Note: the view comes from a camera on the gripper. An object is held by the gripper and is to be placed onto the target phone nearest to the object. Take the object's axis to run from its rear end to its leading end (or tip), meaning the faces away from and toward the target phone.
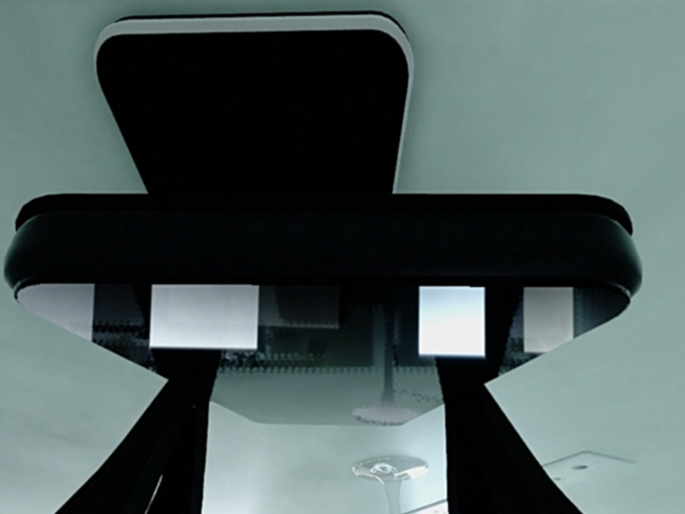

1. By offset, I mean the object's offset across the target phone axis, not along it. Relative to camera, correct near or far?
Near
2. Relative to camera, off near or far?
Far
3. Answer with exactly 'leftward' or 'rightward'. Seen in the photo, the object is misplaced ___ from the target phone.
rightward
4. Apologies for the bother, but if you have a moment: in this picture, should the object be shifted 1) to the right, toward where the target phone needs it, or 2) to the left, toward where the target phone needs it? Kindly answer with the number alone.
2
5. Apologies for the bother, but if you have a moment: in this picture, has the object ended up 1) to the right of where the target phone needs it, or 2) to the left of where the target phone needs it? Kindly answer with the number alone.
1
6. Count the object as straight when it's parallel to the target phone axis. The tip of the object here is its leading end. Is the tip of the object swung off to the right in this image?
No.
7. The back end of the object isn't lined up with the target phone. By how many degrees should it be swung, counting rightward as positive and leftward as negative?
-2°
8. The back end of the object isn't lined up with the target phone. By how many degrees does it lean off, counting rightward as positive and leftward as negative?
+2°
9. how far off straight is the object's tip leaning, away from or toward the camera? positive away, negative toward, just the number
-19°
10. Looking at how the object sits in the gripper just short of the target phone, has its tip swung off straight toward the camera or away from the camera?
Its tip has swung 19° toward the camera.
